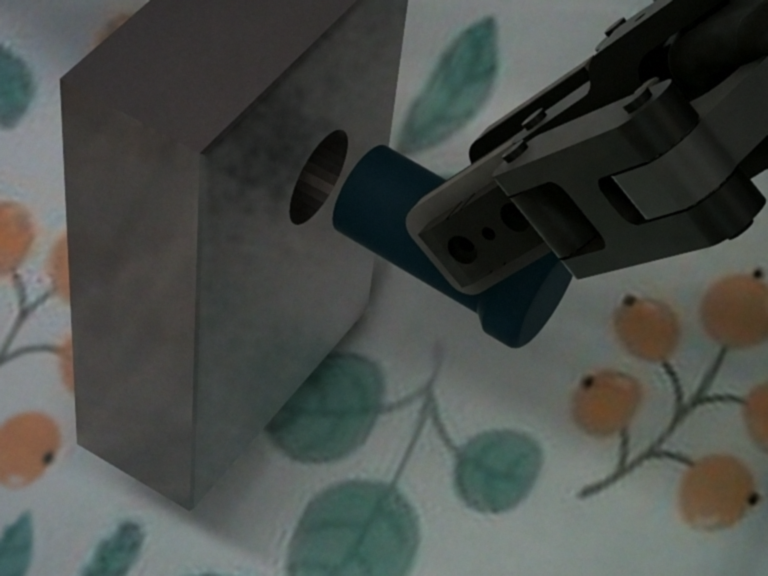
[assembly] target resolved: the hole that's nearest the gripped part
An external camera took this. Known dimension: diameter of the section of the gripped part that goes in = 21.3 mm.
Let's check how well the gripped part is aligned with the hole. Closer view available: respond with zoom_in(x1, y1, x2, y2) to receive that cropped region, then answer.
zoom_in(280, 0, 720, 440)
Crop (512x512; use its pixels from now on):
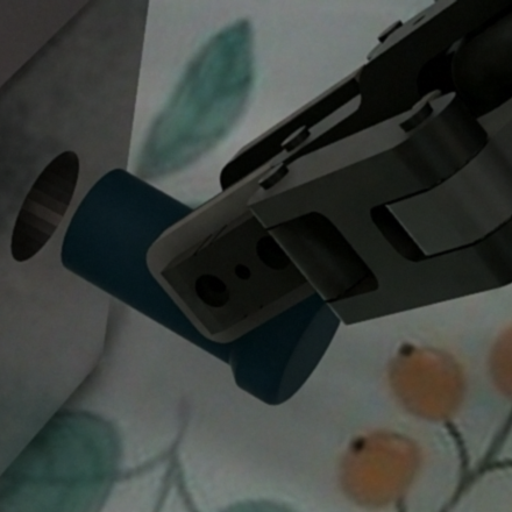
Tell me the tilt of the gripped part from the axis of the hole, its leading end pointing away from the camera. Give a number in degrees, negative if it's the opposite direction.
+1
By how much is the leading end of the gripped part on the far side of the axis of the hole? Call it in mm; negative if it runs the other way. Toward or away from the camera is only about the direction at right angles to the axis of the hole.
+2
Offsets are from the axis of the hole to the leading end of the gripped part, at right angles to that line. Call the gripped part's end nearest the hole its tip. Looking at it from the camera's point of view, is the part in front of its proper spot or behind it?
behind
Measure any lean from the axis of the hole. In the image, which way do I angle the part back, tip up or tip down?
Tip down
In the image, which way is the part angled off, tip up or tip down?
Tip up
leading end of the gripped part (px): (93, 218)
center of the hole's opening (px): (45, 206)
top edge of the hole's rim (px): (74, 151)
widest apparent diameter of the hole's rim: 123 px
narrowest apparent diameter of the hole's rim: 42 px
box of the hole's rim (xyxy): [10, 150, 79, 261]
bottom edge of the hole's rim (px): (16, 261)
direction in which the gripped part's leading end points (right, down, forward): [-0.82, -0.49, 0.30]
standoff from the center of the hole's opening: 9 mm
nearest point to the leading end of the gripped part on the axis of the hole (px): (85, 227)
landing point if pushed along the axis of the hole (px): (53, 197)
